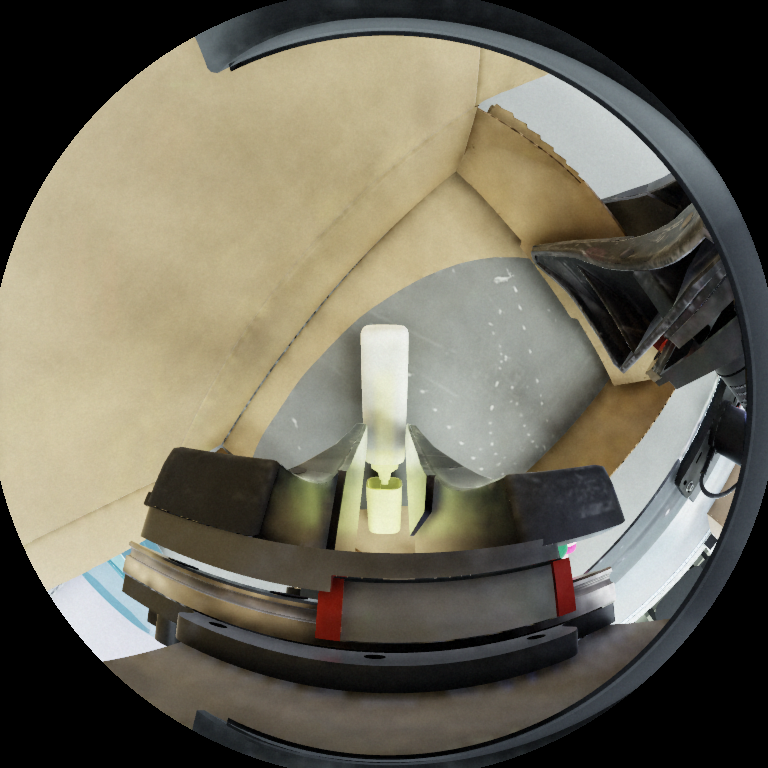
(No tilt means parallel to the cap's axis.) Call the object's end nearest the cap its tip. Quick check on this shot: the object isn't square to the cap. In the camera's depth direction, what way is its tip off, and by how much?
Away from the camera, 10°
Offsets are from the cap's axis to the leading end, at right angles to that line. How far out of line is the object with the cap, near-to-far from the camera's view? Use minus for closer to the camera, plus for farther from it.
-3.6 mm
